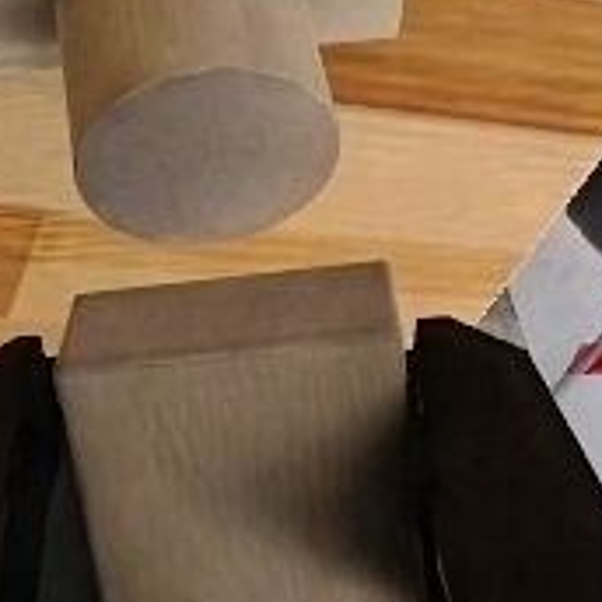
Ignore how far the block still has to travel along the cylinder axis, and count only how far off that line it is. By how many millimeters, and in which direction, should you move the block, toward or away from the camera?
2 mm toward the camera

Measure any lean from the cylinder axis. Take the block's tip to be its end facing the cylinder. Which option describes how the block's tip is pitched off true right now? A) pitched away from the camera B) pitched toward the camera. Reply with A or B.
A

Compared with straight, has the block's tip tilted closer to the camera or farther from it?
Farther from the camera.

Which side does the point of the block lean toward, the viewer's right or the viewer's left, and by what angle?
The viewer's right, 6°
